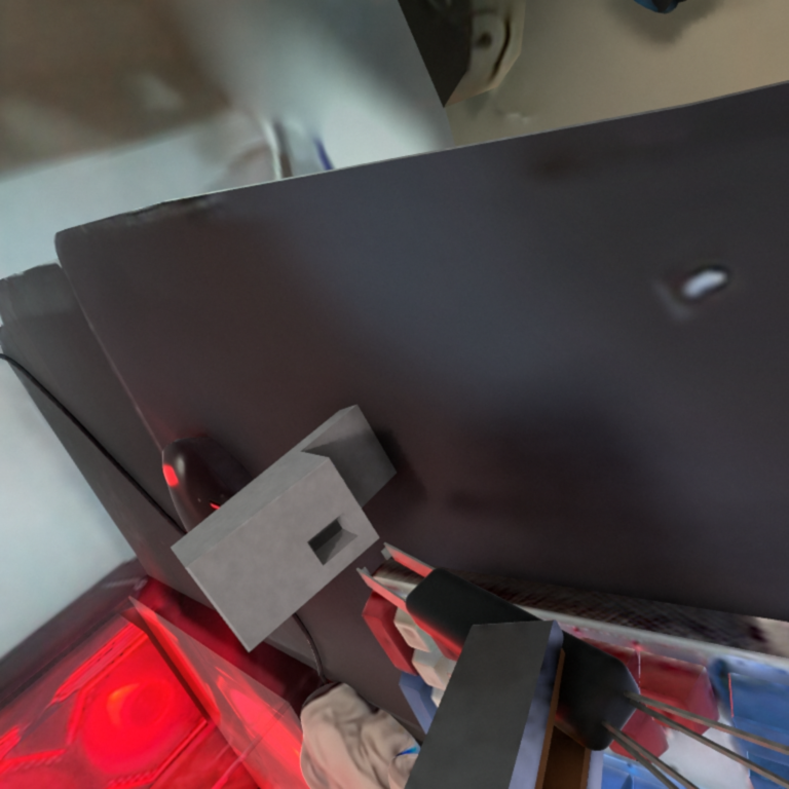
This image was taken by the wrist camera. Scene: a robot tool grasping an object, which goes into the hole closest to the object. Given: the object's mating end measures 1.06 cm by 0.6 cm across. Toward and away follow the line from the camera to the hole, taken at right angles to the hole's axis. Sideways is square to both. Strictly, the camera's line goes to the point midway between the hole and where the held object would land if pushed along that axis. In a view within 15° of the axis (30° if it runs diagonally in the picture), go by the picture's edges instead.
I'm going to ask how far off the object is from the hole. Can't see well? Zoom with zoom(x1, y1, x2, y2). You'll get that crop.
zoom(280, 460, 460, 640)
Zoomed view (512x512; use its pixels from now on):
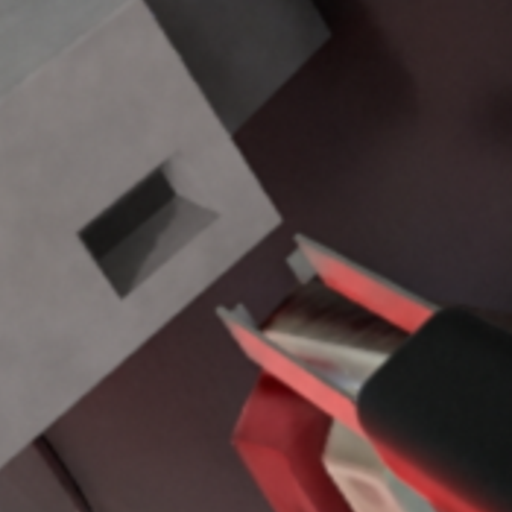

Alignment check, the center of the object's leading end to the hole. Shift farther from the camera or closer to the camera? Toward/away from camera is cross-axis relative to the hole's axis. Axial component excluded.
closer

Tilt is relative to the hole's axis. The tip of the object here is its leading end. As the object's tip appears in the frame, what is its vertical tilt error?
Tip tilted up
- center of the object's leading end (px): [271, 292]
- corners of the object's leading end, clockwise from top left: [213, 308], [295, 232], [327, 277], [246, 354]
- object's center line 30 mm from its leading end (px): [438, 396]
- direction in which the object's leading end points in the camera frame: [-0.47, -0.02, 0.88]
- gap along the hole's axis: 15.4 mm
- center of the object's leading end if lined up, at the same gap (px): [215, 257]
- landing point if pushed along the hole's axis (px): [202, 257]
